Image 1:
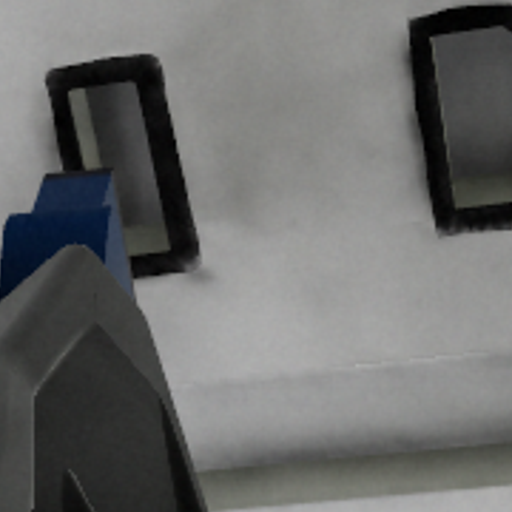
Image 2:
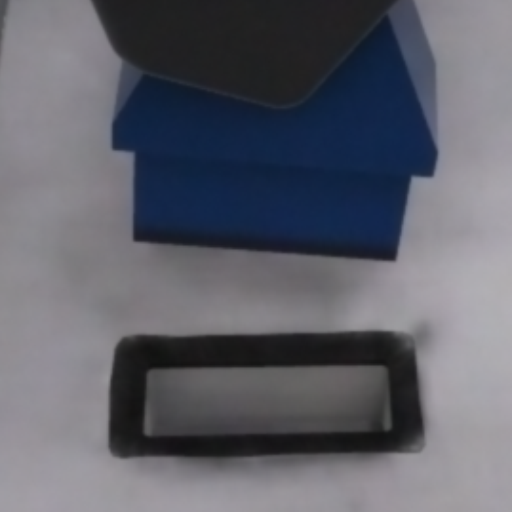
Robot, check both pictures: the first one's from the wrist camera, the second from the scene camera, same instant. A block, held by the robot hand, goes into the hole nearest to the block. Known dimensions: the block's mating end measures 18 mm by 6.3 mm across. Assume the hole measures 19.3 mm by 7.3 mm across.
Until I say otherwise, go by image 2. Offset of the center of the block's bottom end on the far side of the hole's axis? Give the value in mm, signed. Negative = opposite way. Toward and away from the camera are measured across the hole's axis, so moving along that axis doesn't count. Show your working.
Image 2: leading end at (268, 218), hole at (269, 396)
Image 1: leading end at (94, 258), hole at (119, 173)
Let g be the gap along the axis, d the offset away from image 2's camera, and s the offset to the right in image 2
s ≈ 0.0 mm
In image 2 it looks 12.5 mm out along the axis: 0.6 g + 0.8 d = 12.5
In image 1 it looks 8.1 mm out along the axis: 0.41 g - 0.44 d + 0.8 s = 8.1
Solving: g = 20.2 mm, d = 0.4 mm
Answer: 0.4
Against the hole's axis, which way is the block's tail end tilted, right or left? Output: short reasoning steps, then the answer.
Leading end at (268, 218)
10 mm back along its center line: (278, 116)
If it were straight, that would be at (268, 116)
The difference has a component of 10.2 px right
At about 15.33 px/mm, that's 10.2 / 15.33 = 0.7 mm
Its tail end leans asin(0.7 / 10) = 4° that way, so its leading end points left
Answer: Right
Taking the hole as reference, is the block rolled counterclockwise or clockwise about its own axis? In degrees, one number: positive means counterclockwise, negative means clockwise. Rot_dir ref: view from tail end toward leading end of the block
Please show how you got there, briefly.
Across its leading end, its midline runs from (137, 208) to (395, 228)
Matched to the hole, that would run from (137, 212) to (395, 224)
So it's rolled about 3° clockwise
Answer: -3
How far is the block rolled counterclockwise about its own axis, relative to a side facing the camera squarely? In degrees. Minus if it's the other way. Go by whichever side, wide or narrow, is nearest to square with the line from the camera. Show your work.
Across its leading end, its midline runs from (137, 208) to (395, 228)
Square to the camera, that would run from (137, 205) to (395, 230)
So it's rolled about 1° counterclockwise
Answer: 1
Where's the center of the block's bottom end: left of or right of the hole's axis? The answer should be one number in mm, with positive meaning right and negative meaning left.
0.0
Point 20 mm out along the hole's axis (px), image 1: (89, 257)
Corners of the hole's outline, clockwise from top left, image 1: (65, 90), (136, 80), (172, 254), (103, 262)
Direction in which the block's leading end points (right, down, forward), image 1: [0.16, -0.47, 0.87]
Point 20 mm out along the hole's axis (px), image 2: (269, 226)
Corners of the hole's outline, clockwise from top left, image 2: (147, 362), (388, 358), (393, 431), (142, 437)
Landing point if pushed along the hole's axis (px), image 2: (268, 391)
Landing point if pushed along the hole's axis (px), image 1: (124, 172)
